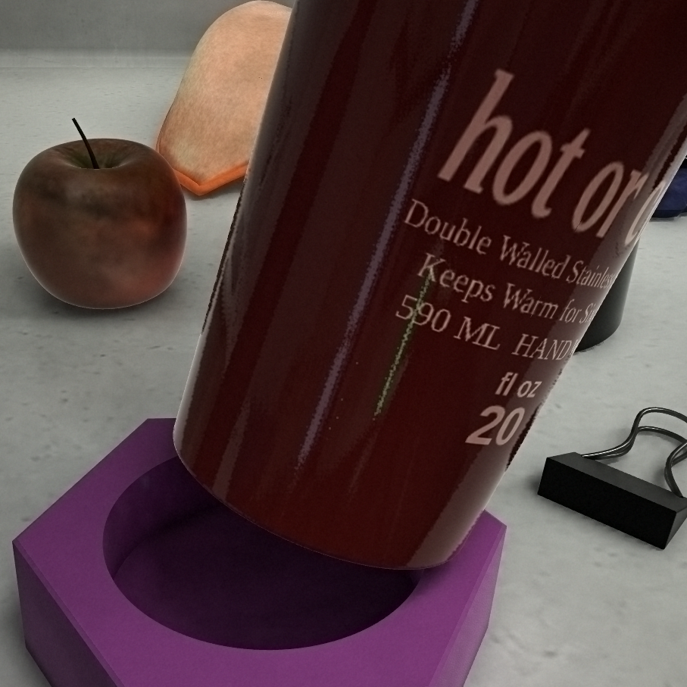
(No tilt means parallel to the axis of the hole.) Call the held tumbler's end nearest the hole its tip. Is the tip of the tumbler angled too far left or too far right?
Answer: Too far left

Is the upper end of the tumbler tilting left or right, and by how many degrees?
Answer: Right, 18 degrees

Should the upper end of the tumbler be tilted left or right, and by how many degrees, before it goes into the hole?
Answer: Left, 18 degrees

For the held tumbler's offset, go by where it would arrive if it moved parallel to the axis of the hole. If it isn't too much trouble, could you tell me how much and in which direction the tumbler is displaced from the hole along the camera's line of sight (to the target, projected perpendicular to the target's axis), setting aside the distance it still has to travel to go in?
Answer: 1 mm away from the camera

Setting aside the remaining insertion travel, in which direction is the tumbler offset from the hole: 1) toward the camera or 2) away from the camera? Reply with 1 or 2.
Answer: 2

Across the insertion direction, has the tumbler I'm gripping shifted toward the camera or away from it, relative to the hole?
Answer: It has shifted away from the camera.

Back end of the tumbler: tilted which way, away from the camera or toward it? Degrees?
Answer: Away from the camera, 12°

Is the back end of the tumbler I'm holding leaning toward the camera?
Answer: No.

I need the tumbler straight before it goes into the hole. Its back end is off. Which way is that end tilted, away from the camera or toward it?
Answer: Away from the camera.

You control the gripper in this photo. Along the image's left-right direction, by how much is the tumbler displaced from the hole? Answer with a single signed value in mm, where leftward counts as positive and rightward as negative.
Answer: -11 mm

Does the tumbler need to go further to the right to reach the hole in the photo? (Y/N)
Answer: N
